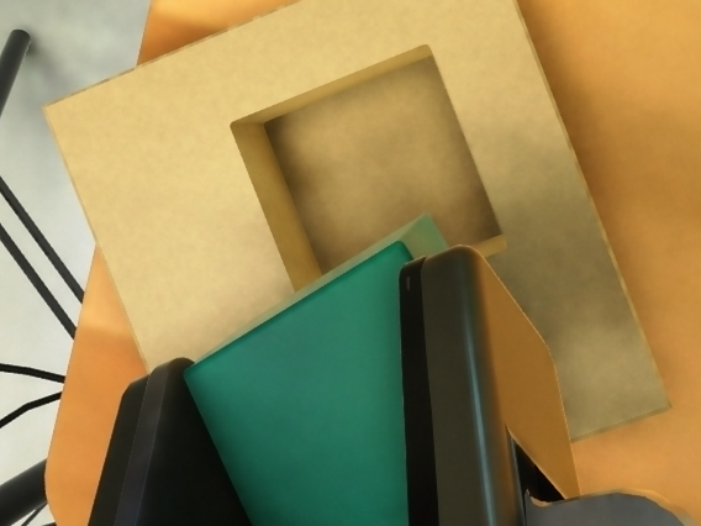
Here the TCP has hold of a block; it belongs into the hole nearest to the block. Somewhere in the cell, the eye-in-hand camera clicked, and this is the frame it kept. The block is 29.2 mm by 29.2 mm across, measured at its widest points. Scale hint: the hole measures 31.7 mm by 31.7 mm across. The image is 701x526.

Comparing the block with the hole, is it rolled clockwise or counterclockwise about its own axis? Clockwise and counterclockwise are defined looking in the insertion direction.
counterclockwise
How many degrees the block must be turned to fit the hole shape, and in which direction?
11° clockwise
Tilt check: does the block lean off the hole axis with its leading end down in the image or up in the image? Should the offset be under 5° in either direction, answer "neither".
neither
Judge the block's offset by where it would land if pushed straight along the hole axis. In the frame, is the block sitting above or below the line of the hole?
Below
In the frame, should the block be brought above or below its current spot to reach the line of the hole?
Above
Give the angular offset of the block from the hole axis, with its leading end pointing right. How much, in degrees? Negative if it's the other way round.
0
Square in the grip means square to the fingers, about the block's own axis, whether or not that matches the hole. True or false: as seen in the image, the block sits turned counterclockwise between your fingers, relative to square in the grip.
True
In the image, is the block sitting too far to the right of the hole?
Yes
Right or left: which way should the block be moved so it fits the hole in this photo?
left
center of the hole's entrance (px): (366, 185)
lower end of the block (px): (393, 358)
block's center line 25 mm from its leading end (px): (361, 422)
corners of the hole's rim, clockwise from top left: (228, 123), (428, 42), (508, 248), (307, 323)
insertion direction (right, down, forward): [0.09, -0.06, 0.99]
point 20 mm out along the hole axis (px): (340, 198)
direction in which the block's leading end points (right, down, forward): [0.10, -0.04, 0.99]
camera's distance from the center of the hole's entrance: 12.0 cm
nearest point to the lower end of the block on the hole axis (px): (356, 190)
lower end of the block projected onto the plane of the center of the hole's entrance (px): (400, 341)
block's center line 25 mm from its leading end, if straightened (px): (363, 425)
